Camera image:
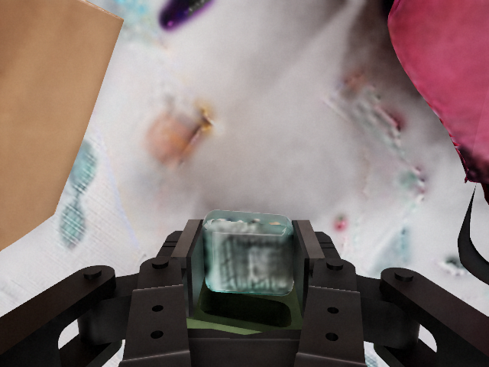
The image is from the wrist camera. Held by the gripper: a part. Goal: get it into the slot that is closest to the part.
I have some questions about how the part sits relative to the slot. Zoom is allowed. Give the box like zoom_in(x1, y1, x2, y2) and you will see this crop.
zoom_in(140, 160, 340, 360)
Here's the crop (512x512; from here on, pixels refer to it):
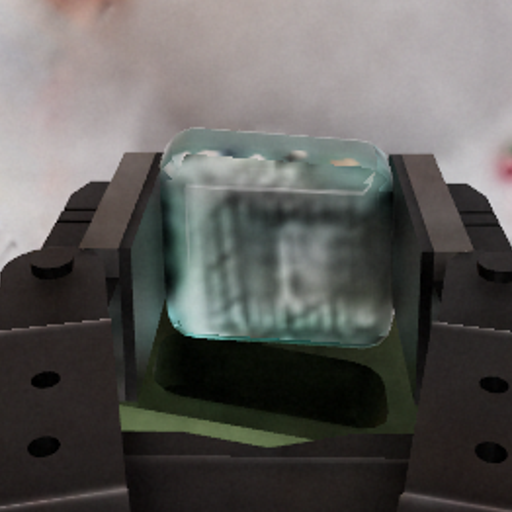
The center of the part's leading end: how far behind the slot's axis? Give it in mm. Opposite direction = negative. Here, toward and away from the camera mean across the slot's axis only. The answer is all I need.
4.2
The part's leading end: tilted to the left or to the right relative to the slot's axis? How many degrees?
6.8 degrees right
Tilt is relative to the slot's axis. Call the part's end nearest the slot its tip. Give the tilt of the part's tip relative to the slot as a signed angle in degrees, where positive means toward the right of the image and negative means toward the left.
+6.8°
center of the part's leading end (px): (278, 326)
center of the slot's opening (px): (271, 377)
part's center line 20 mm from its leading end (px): (285, 213)
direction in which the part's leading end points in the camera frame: [-0.06, 0.96, 0.26]
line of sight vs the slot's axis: 57.0 degrees
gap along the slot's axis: 6.8 mm
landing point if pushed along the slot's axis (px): (271, 362)
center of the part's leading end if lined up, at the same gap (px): (279, 340)
